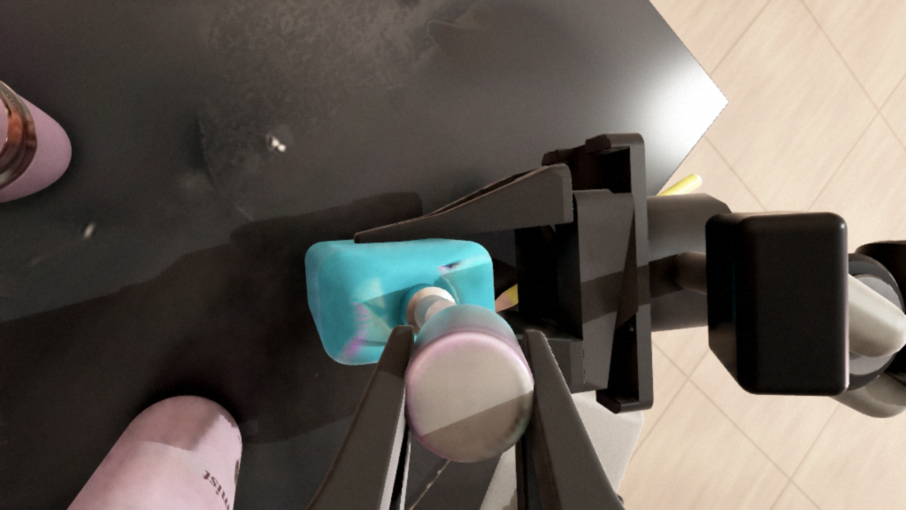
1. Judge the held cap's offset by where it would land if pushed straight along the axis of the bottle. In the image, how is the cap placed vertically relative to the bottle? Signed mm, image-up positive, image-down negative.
-2.8 mm
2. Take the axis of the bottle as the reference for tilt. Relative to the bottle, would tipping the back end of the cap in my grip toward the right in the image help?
Yes
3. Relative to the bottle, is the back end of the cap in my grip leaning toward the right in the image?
No
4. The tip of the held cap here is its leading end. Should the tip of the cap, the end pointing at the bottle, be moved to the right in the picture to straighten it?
No
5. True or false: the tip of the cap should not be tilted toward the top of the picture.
True
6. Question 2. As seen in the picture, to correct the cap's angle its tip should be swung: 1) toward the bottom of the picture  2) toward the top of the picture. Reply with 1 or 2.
1
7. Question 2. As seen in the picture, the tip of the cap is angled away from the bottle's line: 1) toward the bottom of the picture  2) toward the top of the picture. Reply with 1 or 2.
2
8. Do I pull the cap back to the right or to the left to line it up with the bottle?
right
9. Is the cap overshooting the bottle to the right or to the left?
left
